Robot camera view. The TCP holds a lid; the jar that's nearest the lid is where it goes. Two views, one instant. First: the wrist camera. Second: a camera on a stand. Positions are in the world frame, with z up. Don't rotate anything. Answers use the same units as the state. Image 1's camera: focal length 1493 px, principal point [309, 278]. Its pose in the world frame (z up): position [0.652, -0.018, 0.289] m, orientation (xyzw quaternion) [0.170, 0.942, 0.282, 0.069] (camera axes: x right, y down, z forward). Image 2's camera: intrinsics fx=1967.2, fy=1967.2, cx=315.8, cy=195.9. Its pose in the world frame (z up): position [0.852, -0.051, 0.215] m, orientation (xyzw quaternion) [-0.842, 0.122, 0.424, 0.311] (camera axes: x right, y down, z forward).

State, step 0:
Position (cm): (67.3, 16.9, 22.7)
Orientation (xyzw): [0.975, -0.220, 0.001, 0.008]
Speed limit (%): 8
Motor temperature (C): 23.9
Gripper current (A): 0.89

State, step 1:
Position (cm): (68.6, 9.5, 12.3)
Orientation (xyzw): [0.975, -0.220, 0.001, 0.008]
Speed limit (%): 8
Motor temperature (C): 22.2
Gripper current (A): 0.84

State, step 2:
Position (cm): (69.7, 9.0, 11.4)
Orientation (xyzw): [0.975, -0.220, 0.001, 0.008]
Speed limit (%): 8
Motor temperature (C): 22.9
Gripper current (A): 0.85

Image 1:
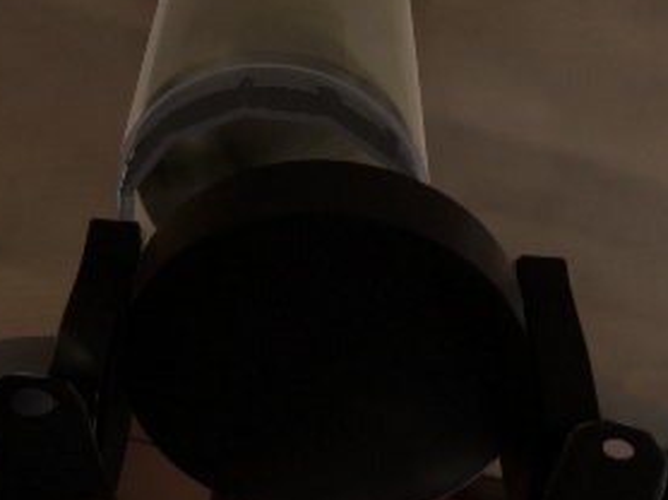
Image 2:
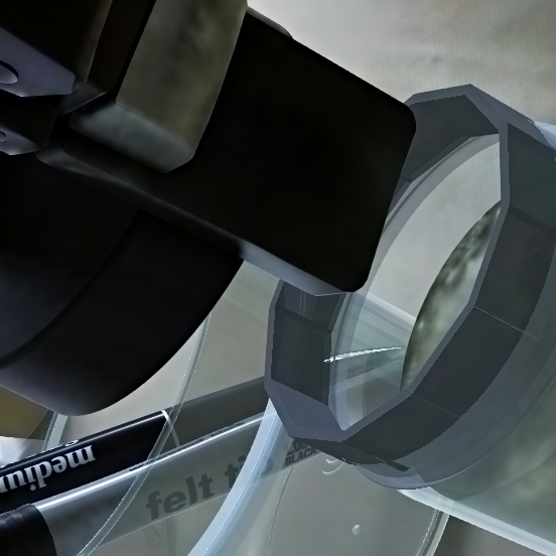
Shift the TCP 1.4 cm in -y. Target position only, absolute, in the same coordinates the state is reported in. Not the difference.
(69.7, 7.6, 11.4)
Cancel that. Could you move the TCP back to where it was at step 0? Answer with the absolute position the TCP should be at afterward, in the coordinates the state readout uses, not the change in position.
(67.3, 16.9, 22.7)
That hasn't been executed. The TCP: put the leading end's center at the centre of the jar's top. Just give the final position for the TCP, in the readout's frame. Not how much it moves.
(70.7, 9.0, 9.0)
